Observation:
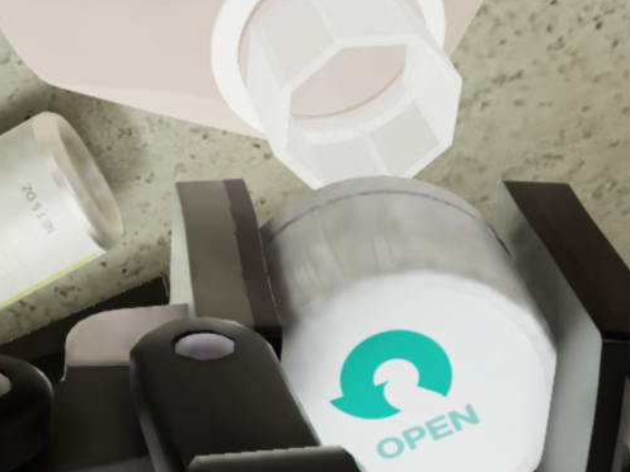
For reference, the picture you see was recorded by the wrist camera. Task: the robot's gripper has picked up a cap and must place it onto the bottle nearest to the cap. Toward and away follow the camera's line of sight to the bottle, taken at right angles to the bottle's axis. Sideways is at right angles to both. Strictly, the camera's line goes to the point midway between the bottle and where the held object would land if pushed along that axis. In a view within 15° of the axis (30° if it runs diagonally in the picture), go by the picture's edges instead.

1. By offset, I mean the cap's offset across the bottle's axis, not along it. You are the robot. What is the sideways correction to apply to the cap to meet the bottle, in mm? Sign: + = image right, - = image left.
+10 mm

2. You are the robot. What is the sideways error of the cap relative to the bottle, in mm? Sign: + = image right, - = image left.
-10 mm

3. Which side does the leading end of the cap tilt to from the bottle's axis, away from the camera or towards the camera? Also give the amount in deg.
12 degrees away

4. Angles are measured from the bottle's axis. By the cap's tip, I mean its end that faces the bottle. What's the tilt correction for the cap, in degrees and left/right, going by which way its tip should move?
3° left

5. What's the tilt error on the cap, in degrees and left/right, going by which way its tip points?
3° right
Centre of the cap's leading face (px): (370, 306)
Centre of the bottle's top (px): (367, 118)
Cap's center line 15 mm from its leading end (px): (393, 376)

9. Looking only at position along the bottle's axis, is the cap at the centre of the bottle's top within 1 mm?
No
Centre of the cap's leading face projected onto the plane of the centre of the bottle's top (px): (295, 147)
